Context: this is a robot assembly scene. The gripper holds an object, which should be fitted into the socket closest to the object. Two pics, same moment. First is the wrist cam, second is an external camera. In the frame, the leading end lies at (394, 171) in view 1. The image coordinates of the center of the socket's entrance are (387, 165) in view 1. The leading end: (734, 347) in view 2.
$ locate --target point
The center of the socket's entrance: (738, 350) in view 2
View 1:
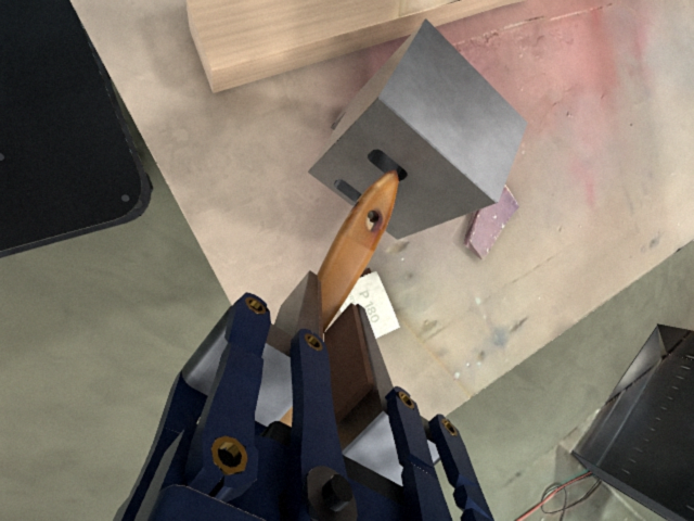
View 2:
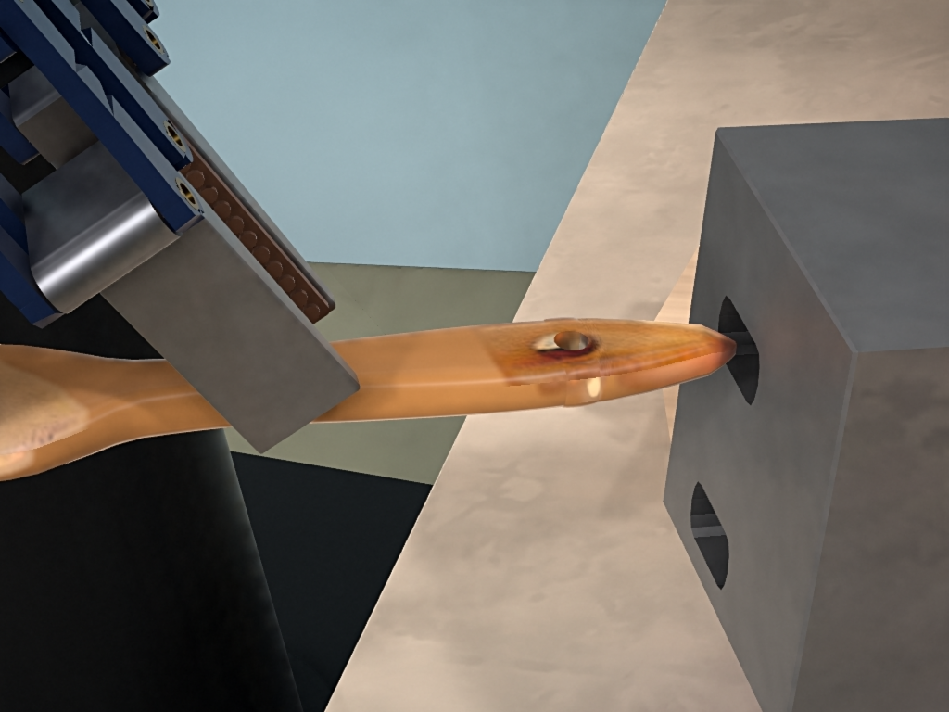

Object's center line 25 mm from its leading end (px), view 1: (374, 207)
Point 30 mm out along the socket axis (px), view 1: (364, 209)
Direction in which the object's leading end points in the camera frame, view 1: [0.45, -0.83, 0.35]
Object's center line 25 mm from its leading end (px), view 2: (606, 358)
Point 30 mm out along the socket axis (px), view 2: (585, 359)
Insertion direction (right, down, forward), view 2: [0.97, -0.06, 0.23]
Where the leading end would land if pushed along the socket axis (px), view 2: (746, 346)
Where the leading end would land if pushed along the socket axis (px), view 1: (396, 168)

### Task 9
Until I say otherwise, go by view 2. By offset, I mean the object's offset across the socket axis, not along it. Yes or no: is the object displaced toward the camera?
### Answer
Yes

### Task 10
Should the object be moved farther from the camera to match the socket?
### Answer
Yes

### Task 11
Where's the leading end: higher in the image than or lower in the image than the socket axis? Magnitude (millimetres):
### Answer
Higher, 0.5 mm

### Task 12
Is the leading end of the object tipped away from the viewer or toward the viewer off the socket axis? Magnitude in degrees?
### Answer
Toward, 1.1 degrees

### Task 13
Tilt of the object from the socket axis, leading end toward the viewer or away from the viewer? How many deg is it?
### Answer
Toward, 1.1 degrees

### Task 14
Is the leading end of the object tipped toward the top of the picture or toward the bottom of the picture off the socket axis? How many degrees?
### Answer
Up, 1.2 degrees
